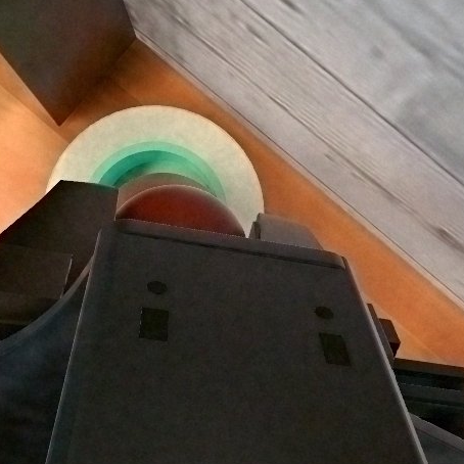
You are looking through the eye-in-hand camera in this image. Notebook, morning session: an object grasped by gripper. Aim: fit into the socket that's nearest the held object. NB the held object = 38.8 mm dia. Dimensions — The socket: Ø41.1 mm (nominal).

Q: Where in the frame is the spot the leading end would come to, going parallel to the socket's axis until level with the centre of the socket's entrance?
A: (169, 241)
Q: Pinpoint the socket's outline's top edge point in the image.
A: (155, 150)
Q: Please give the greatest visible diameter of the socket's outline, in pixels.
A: 129 px
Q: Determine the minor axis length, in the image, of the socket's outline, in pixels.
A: 127 px
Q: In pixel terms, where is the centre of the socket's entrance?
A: (154, 213)
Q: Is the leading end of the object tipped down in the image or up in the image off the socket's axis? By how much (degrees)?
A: Up, 6°
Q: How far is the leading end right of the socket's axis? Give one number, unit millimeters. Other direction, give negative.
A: 4.7
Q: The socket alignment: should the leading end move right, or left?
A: Left
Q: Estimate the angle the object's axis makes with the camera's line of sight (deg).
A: 5°
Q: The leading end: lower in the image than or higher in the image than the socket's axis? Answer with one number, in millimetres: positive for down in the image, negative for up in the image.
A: 9.0
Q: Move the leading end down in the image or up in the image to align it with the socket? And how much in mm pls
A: Up, 9.0 mm
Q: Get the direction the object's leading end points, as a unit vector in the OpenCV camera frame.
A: [-0.18, -0.04, 0.98]
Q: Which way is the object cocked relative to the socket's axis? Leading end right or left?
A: Left
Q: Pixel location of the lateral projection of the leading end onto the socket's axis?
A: (147, 208)
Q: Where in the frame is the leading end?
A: (163, 240)
